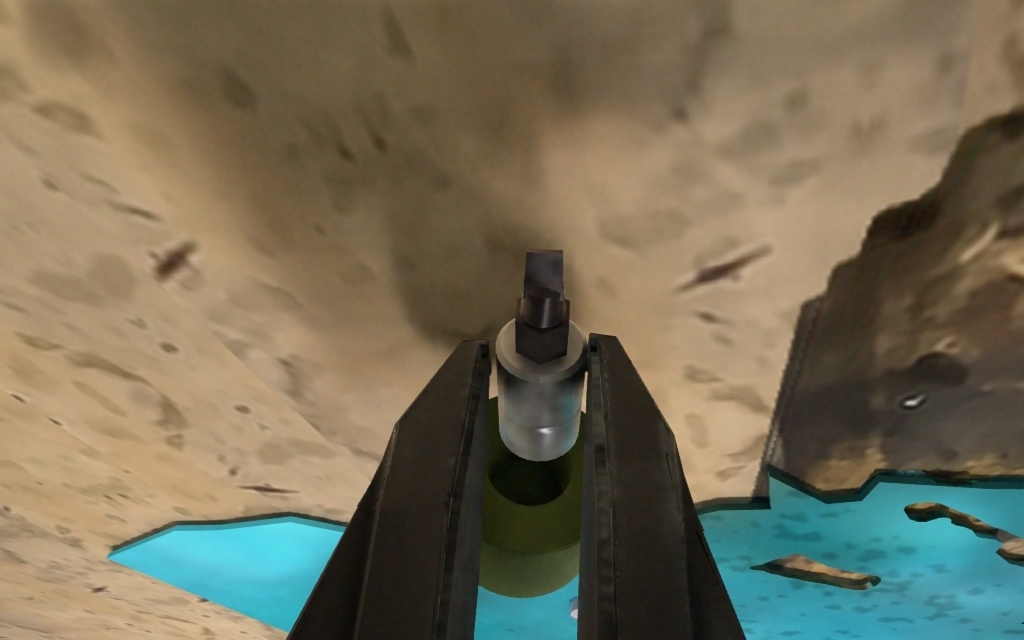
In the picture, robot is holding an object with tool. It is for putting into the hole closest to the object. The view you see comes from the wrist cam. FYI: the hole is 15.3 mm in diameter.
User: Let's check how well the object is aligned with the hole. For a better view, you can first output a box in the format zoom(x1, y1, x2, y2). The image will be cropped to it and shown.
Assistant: zoom(150, 80, 710, 640)
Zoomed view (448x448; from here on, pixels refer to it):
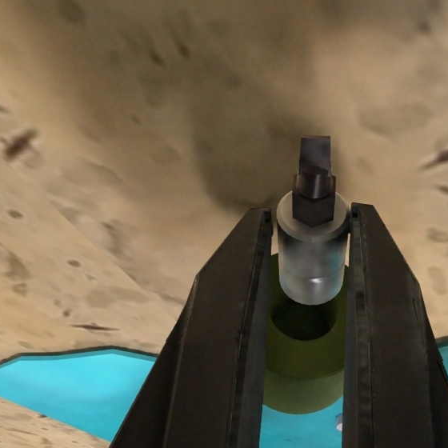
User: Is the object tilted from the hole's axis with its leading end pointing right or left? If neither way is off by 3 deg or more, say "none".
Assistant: right
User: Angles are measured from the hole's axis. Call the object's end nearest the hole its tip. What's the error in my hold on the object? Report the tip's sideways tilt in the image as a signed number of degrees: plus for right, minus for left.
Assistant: 4.5°
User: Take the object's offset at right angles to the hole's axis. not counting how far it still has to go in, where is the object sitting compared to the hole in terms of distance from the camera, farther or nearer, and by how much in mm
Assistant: nearer, 5.1 mm
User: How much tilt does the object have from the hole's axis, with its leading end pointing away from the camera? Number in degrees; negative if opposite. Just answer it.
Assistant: -1.1
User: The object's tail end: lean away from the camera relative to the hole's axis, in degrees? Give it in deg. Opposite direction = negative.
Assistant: 1.1
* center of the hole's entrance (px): [303, 308]
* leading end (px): [311, 278]
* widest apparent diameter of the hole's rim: 69 px
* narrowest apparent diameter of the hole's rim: 62 px
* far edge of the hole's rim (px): [308, 278]
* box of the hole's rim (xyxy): [269, 278, 337, 340]
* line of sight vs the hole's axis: 28.5 deg
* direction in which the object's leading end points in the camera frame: [0.01, 0.67, 0.74]
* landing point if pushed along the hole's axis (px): [302, 329]
